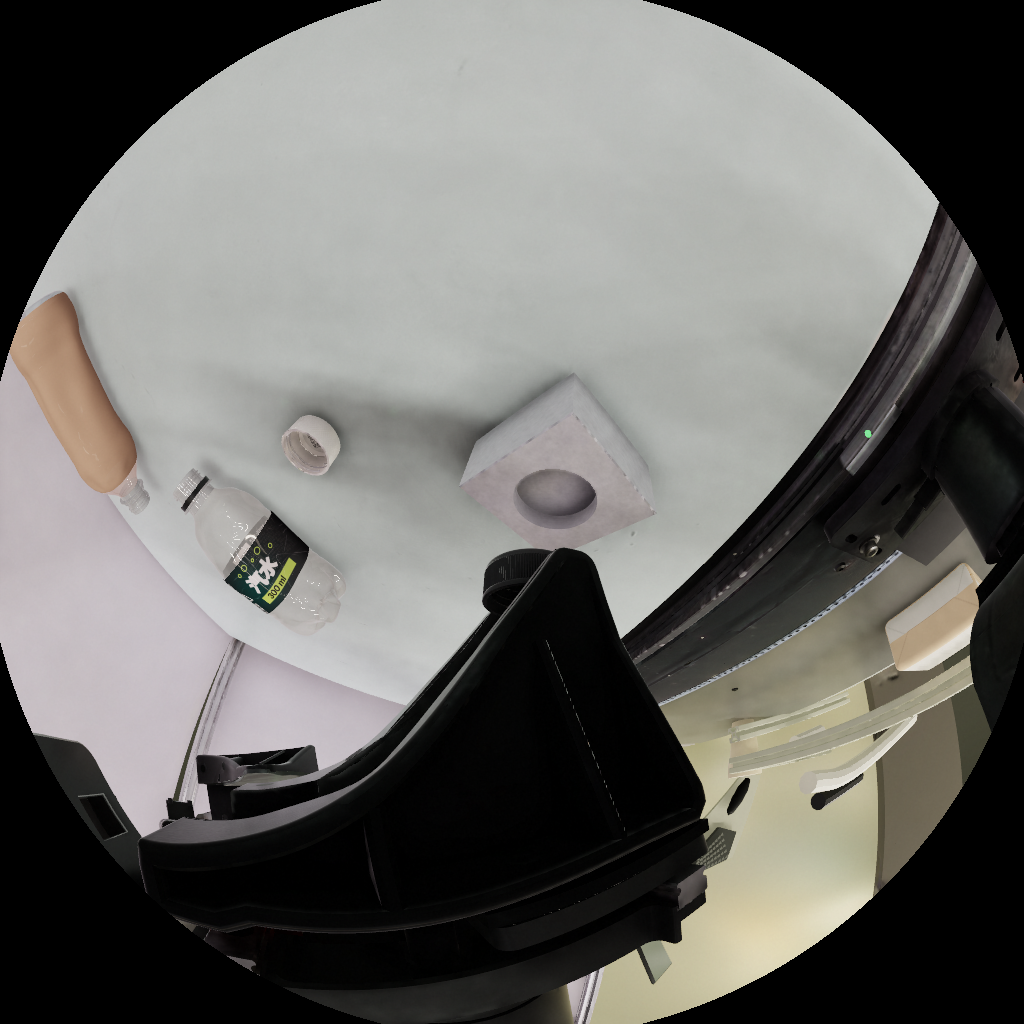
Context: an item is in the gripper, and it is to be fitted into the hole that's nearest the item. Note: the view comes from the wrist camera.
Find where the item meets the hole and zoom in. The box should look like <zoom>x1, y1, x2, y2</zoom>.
<zoom>430, 420, 660, 650</zoom>
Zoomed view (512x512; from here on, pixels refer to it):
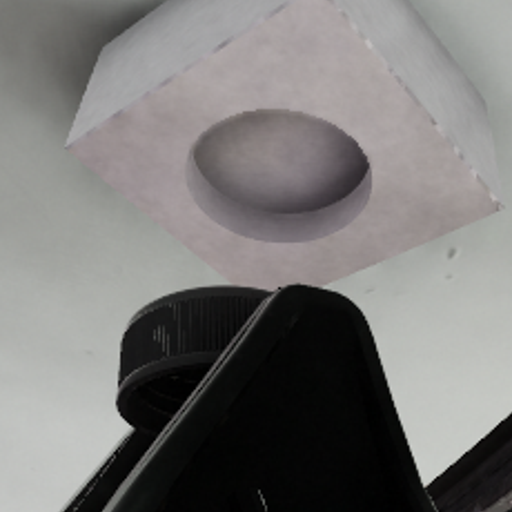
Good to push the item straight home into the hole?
No. Tilt the item's back end 8° left and 5° toward the camera, pivoting on its leading end. Move the item 6 mm right and 2 mm toward the camera. Then guide it straight in.
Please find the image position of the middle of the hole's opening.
(278, 181)
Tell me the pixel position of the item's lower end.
(221, 332)
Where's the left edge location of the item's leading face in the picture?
(124, 331)
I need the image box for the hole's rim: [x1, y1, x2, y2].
[185, 109, 372, 243]
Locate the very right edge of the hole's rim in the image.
(370, 193)
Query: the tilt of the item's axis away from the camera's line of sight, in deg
62
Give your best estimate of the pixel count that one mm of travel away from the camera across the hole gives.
4.1
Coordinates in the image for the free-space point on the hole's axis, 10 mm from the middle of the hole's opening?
(273, 225)
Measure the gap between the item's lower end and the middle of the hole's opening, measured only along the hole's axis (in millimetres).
31
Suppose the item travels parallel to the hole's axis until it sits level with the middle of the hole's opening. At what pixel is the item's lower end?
(243, 185)
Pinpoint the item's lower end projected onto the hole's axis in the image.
(262, 330)
